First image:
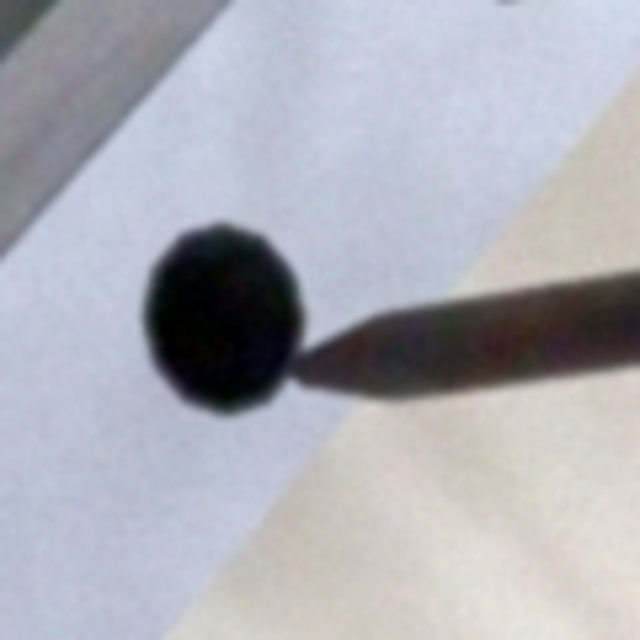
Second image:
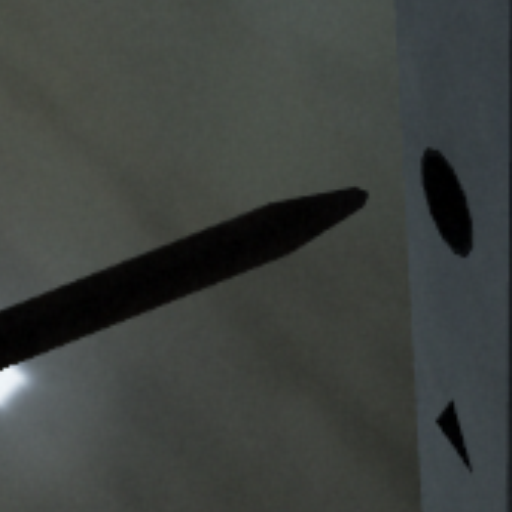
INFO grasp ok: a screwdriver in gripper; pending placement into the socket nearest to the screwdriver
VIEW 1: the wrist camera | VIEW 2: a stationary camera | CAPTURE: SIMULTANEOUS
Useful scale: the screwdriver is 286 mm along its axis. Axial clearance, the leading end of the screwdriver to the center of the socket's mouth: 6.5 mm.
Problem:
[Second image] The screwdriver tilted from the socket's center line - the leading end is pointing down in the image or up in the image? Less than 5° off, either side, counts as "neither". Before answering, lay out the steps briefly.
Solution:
Leading end at [369, 192]
30 mm back along its center line: [66, 314]
If it were straight, that would be at [65, 305]
The difference has a component of 8.0 px down in the image
At about 11.31 px/mm, that's 8.0 / 11.31 = 0.7 mm
Its back end leans asin(0.7 / 30) = 1° that way, so its leading end points up in the image
Final answer: neither
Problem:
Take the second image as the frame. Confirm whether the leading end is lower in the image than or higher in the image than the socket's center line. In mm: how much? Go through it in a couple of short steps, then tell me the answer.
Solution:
Leading end at [369, 192], socket at [446, 203]
Gap along the axis ≈ 6.5 mm
Pushed straight in, it lands at [433, 169]
Its miss has a component of 36.5 px up in the image
Scale that way ≈ 10.95 px/mm
Offset = 36.5 / 10.95 = 3.3 mm
Final answer: higher, 3.3 mm
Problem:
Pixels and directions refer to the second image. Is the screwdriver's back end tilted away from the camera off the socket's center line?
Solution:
yes
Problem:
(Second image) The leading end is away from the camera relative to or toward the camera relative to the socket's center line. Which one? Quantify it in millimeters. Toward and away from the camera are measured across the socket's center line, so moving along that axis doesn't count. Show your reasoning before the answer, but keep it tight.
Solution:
The second image: leading end at [369, 192], socket at [446, 203]
The first image: leading end at [295, 372], socket at [224, 319]
Let g be the gap along the axis, d the offset away from the second image's camera, and s the offset downward in the second image
s ≈ -3.3 mm
In the second image it looks 6.3 mm out along the axis: 0.94 g + 0.33 d = 6.3
In the first image it looks 3.3 mm out along the axis: 0.53 g + 0.83 d + 0.16 s = 3.3
Solving: g = 6.6 mm, d = 0.4 mm
Final answer: away, 0.4 mm
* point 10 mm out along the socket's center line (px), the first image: [324, 304]
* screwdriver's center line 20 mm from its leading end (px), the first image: [523, 336]
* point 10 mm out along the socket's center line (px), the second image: [348, 239]
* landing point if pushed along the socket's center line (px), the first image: [231, 380]
